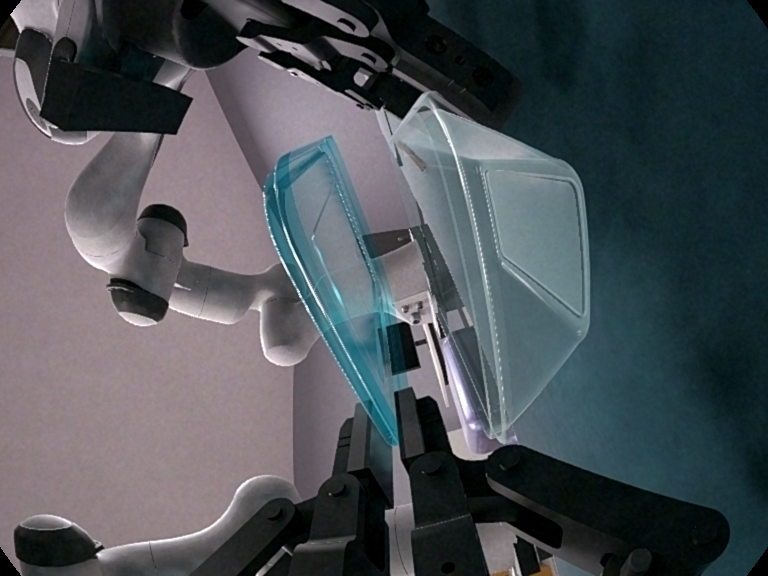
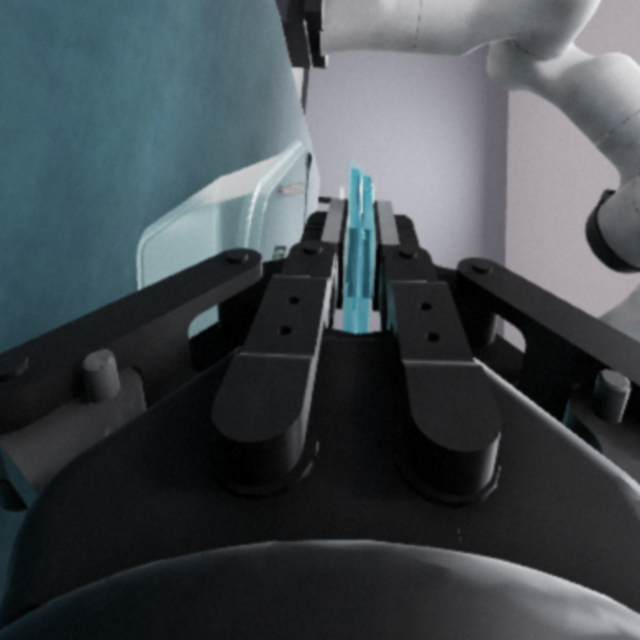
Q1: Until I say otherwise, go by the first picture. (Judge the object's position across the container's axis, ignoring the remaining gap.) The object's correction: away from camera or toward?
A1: Toward the camera.

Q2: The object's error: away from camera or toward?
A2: Away from the camera.

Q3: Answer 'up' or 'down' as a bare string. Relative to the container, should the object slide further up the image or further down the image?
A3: down

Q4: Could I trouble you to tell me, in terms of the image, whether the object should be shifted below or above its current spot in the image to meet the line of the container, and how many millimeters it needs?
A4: Below, 2.9 mm

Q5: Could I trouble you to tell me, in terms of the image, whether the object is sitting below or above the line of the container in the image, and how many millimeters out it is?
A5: Above, 2.9 mm

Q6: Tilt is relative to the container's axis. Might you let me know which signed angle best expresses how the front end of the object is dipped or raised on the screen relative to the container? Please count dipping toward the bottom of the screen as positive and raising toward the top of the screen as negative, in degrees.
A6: -2°

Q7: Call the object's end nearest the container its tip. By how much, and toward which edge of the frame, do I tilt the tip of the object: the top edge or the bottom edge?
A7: 2° toward the bottom edge

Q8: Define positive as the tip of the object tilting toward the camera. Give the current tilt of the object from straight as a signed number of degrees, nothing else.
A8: 2
